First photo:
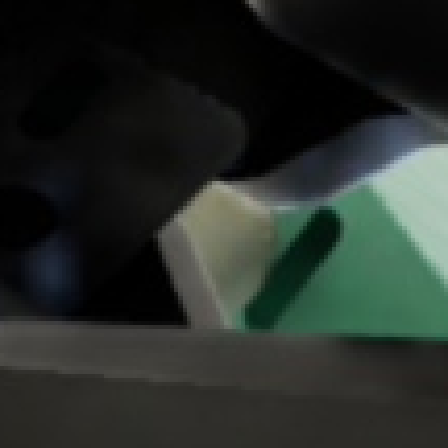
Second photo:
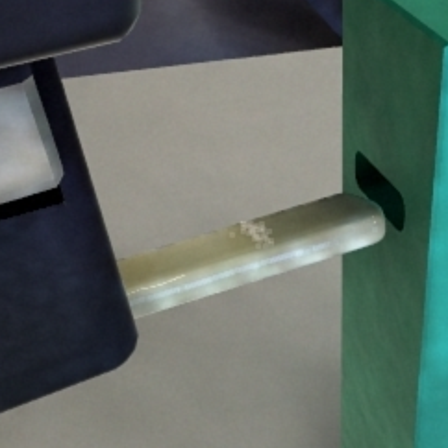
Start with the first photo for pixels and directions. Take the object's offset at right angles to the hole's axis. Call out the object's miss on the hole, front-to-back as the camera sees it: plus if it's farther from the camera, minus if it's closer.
+1.9 mm
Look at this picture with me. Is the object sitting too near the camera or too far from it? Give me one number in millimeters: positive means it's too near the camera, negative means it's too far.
-1.9 mm
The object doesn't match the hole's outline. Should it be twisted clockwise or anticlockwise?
clockwise
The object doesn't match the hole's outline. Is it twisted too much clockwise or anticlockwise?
anticlockwise
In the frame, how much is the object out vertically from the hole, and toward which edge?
2.0 mm, toward the bottom edge
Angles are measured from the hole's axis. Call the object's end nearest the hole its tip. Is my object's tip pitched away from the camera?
No.
